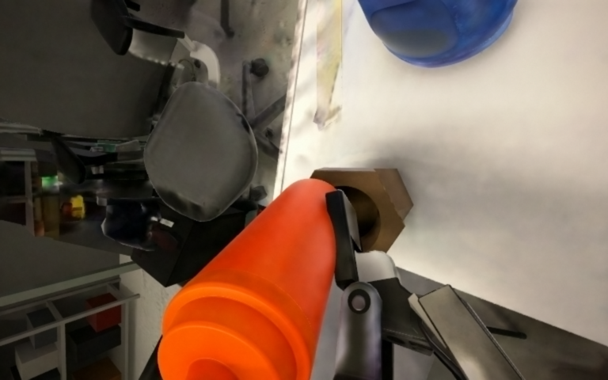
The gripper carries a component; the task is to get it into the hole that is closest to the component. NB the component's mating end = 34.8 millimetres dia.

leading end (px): x=312, y=211
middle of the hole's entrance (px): x=342, y=222
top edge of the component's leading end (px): x=311, y=177
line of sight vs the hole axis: 14 degrees
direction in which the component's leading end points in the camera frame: [0.23, -0.28, 0.93]

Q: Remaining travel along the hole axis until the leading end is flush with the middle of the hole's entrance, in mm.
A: Unclear when looking along the axis: about 0 to 15 mm. A side view would help.
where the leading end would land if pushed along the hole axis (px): x=313, y=210
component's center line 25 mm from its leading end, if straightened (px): x=301, y=222

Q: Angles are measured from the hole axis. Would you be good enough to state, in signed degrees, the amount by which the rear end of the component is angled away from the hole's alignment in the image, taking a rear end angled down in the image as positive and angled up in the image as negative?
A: +10°

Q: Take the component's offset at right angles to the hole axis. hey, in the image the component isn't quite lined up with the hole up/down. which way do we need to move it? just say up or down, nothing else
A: down

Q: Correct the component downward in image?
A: Yes
